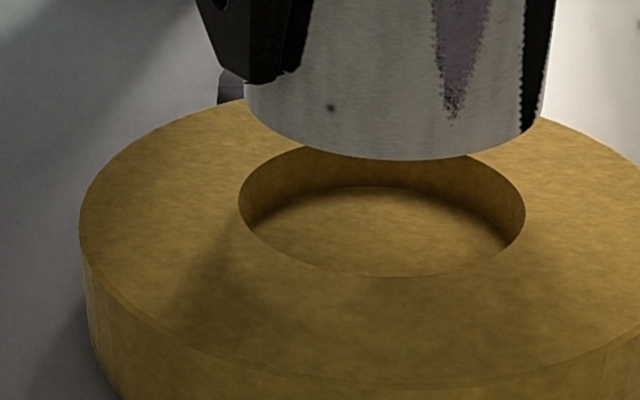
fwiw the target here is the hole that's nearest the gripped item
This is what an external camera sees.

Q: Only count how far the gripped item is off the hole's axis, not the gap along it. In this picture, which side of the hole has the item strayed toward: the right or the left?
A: It has strayed toward the right.
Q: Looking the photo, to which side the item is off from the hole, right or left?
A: Right
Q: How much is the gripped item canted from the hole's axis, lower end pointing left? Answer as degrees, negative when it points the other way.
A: -0.5
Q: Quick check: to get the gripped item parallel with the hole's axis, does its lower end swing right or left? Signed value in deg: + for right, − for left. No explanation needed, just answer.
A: -0.5
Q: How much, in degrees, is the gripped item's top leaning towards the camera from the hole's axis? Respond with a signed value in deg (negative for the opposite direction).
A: 2.2
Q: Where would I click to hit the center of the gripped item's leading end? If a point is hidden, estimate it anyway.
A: (392, 89)
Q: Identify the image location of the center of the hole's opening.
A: (381, 199)
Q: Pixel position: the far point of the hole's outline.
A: (384, 138)
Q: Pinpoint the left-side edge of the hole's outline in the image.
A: (239, 191)
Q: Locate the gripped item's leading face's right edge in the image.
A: (542, 95)
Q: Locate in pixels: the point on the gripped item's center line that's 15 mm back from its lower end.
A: (395, 25)
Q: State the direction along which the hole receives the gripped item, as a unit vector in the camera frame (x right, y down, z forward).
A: [-0.02, 0.88, 0.48]
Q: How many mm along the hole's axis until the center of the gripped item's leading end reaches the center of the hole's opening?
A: 27.6 mm
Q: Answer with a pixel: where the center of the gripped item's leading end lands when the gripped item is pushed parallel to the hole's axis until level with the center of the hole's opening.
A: (386, 199)
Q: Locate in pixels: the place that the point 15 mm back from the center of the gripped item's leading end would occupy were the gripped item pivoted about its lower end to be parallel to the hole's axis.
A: (396, 24)
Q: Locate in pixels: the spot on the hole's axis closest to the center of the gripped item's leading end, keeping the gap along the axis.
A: (387, 89)
